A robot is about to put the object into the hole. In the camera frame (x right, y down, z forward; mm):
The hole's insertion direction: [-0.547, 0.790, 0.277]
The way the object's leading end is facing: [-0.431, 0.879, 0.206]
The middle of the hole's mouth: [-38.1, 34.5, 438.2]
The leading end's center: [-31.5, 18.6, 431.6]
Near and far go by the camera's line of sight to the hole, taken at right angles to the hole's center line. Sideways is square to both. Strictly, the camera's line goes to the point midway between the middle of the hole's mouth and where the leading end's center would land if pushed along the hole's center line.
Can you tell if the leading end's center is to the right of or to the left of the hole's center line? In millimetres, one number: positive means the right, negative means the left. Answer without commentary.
-3.7
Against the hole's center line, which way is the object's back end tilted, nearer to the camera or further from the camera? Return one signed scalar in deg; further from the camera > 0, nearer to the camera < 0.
4.3
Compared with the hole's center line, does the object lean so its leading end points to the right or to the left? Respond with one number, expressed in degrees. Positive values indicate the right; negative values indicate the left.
8.2
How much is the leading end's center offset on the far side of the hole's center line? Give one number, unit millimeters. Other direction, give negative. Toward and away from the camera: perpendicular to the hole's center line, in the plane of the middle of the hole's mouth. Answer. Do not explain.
-1.5
